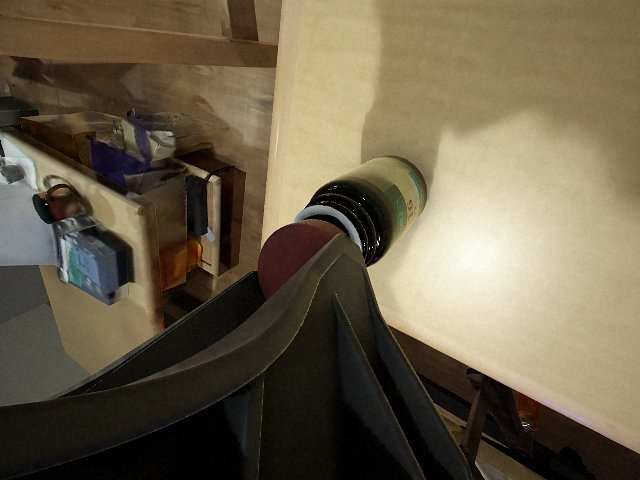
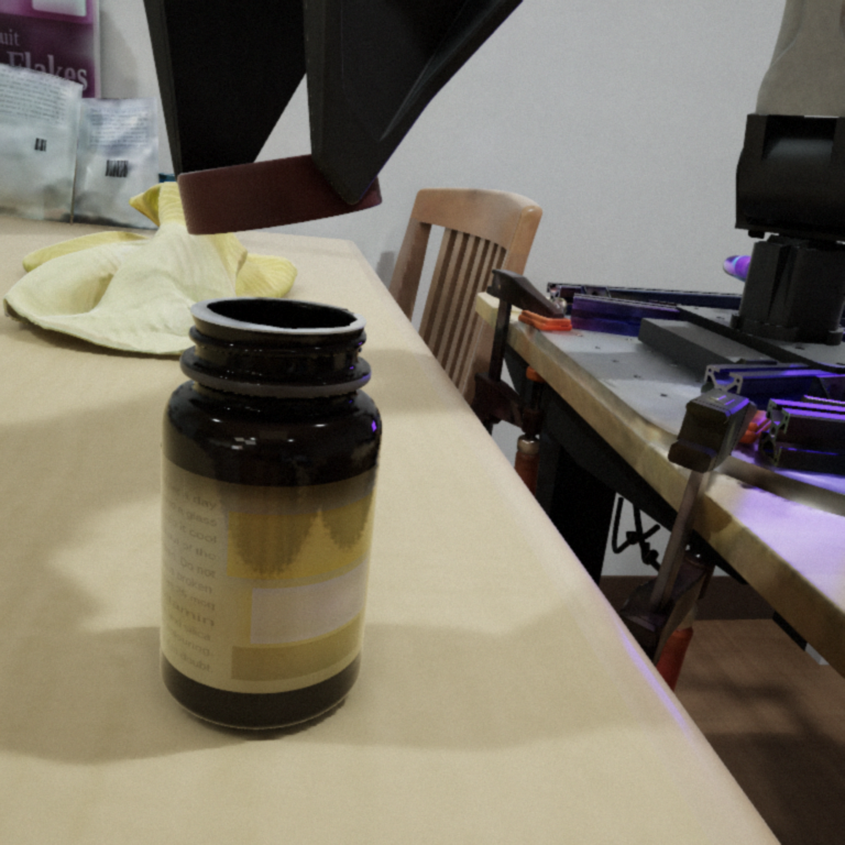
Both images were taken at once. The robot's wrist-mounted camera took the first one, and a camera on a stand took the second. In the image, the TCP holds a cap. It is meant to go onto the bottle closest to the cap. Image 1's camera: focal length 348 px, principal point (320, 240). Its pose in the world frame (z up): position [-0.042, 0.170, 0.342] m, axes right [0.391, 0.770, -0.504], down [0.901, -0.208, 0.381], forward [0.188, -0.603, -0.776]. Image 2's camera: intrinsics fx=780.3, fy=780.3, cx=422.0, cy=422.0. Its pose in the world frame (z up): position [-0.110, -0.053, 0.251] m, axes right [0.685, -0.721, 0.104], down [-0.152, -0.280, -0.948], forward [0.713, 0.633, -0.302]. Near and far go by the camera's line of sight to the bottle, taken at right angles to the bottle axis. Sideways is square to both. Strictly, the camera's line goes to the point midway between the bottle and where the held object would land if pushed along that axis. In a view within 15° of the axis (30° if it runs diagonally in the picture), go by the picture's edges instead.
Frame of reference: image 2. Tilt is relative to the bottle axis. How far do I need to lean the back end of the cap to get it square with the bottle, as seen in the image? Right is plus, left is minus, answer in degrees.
14°

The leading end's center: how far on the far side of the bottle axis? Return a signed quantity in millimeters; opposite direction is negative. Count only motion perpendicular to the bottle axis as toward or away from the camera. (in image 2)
6.8
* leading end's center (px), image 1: (315, 270)
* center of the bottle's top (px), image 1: (324, 244)
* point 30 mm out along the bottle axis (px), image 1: (284, 275)
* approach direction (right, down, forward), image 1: [0.50, -0.38, 0.78]
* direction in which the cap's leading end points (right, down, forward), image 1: [0.45, -0.16, 0.88]
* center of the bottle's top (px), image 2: (280, 312)
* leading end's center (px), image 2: (286, 217)
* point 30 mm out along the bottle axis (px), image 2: (287, 161)
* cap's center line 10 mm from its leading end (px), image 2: (276, 167)
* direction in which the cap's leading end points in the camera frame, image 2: [0.14, 0.93, 0.34]
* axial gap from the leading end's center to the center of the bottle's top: 18.8 mm
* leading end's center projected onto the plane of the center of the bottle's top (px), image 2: (282, 306)
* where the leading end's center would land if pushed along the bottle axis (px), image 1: (337, 250)

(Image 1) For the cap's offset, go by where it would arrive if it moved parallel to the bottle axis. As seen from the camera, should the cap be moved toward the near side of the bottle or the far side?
far

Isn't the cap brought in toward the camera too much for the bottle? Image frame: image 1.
Yes
